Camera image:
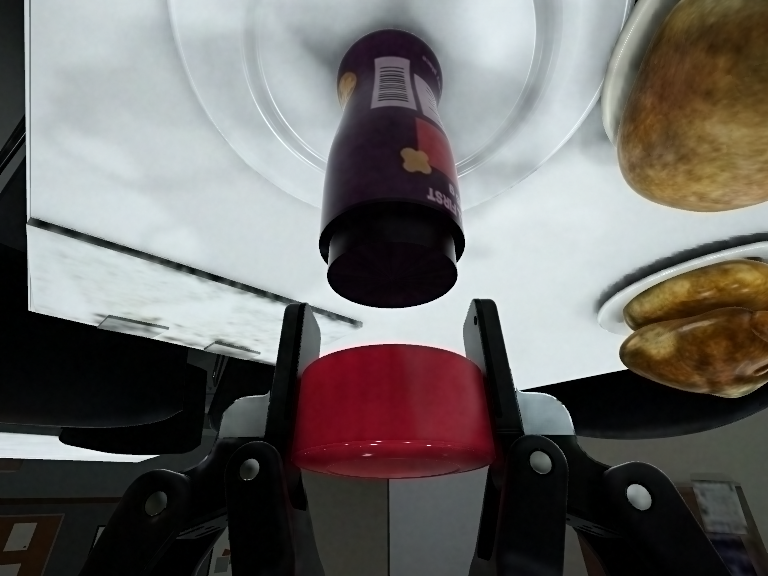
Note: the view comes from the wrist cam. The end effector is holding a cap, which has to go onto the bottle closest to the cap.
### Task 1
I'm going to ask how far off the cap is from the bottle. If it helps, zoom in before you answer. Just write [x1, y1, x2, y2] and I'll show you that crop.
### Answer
[160, 160, 570, 570]
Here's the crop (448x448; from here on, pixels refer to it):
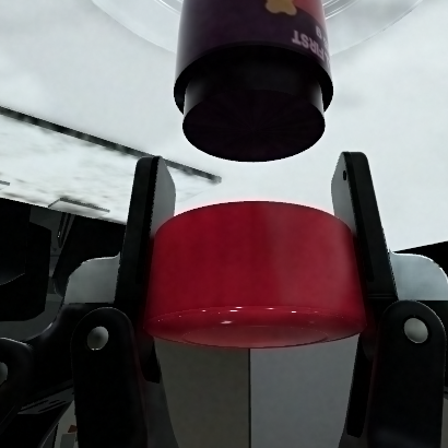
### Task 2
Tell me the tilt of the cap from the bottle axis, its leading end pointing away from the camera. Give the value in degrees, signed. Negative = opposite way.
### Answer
5
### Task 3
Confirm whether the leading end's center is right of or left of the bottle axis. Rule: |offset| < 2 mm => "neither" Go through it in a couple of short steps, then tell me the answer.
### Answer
Leading end at [253, 242], bottle at [253, 131]
Gap along the axis ≈ 33.0 mm
Pushed straight on, it lands at [251, 131]
Its miss has a component of 1.9 px left
Scale that way ≈ 3.36 px/mm
Offset = 1.9 / 3.36 = 0.6 mm
Final answer: neither
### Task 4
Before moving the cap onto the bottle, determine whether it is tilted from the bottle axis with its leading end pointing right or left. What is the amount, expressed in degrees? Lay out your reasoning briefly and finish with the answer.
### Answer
Leading end at [253, 242]
20 mm back along its center line: [254, 327]
If it were straight, that would be at [254, 328]
The difference has a component of 0.5 px right
At about 4.33 px/mm, that's 0.5 / 4.33 = 0.1 mm
Its rear end leans asin(0.1 / 20) = 0° that way
Final answer: 0°
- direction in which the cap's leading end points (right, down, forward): [0.00, -0.83, 0.56]
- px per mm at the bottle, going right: 3.4
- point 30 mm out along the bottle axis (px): [255, 230]
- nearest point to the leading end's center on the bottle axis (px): [255, 242]
